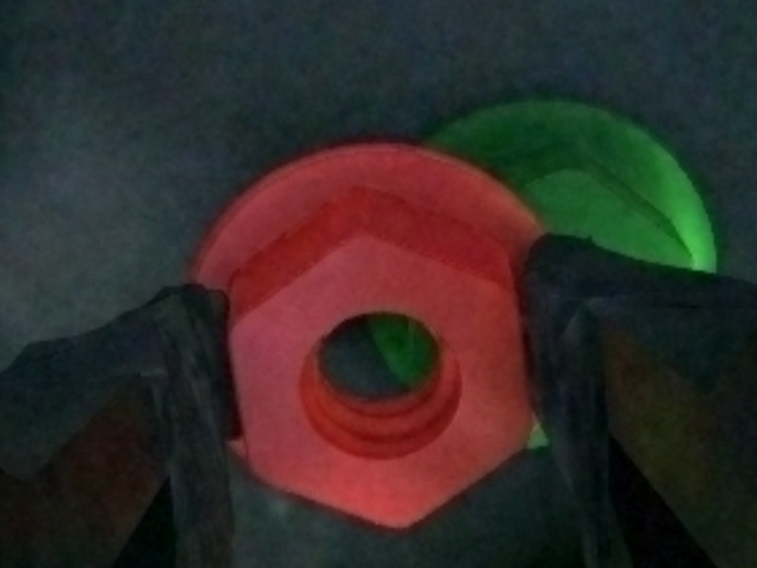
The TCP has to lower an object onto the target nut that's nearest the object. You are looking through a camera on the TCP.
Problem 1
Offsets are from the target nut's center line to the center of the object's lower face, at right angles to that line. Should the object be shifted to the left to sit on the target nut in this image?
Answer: No
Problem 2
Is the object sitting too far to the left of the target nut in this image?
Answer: Yes
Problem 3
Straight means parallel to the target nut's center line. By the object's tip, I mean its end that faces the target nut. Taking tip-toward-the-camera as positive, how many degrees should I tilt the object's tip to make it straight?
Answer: -4 degrees
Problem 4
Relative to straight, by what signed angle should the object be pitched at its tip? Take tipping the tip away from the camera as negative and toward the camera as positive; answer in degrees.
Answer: -4°
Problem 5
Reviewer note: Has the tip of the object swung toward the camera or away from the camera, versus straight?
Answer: The tip has swung 4° toward the camera.
